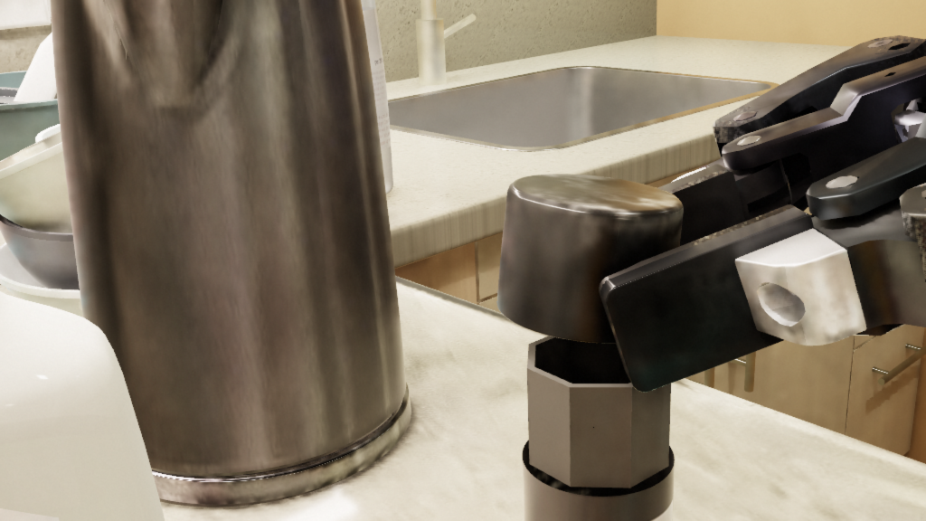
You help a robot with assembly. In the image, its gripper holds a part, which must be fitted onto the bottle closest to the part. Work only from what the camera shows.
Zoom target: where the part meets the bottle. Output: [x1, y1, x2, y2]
[450, 130, 780, 460]
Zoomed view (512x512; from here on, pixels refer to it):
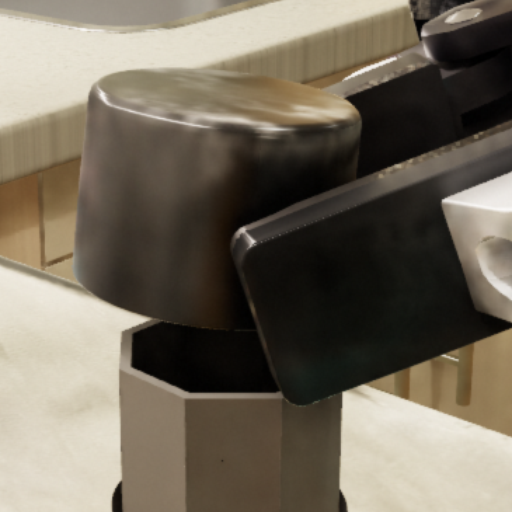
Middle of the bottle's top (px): (228, 349)
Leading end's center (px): (204, 283)
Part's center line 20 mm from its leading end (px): (223, 129)
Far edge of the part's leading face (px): (204, 242)
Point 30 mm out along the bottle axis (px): (229, 114)
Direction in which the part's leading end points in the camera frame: [-0.08, 0.95, 0.29]
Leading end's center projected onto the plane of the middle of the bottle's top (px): (205, 328)

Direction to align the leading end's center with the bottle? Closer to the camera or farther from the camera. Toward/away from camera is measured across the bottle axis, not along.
Closer

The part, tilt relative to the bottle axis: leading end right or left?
Left

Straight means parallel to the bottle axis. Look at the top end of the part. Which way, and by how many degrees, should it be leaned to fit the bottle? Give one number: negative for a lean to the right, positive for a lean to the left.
+7°

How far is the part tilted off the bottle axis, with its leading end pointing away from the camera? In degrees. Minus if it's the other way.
-3
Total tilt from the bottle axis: 7°
